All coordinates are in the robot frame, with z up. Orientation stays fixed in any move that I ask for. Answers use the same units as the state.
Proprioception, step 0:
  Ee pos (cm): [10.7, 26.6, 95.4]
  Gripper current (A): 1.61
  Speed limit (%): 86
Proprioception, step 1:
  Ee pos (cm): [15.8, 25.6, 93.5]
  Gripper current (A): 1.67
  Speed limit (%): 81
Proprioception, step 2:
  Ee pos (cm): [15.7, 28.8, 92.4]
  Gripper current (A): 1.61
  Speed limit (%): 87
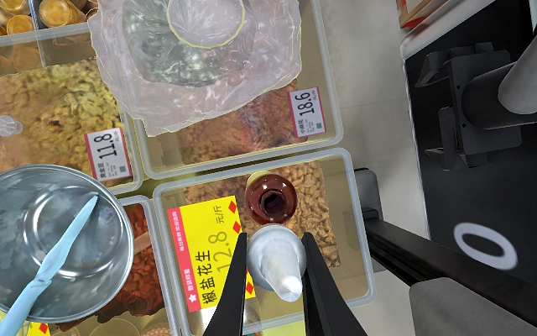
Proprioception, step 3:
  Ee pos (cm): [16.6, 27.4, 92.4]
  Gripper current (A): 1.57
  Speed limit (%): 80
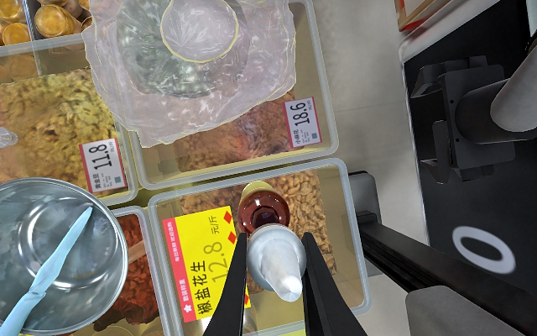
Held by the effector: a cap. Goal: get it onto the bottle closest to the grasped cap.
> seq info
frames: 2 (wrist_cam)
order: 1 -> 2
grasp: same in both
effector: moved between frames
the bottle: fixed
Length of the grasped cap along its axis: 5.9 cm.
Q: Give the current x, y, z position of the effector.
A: [16.6, 27.4, 92.4]
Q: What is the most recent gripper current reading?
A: 1.57 A
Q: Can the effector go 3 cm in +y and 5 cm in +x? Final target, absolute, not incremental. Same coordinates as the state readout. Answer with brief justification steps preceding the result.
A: Now at [16.6, 27.4, 92.4]
Move by [5.0, 3.0, 0.0]
x: 16.6 + 5.0 = 21.6
y: 27.4 + 3.0 = 30.4
z: 92.4 + 0.0 = 92.4
Answer: [21.6, 30.4, 92.4]
